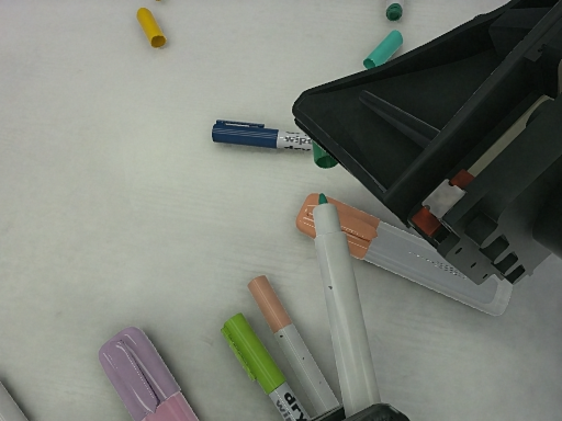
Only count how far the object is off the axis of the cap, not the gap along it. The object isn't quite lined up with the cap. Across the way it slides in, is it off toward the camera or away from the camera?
toward
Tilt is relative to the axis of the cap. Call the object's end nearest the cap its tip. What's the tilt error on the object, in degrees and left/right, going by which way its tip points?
4° left
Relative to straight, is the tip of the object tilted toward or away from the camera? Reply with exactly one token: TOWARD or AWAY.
TOWARD
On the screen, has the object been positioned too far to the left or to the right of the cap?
It has been positioned too far to the left.
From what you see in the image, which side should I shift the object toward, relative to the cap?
The right
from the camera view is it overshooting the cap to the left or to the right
to the left
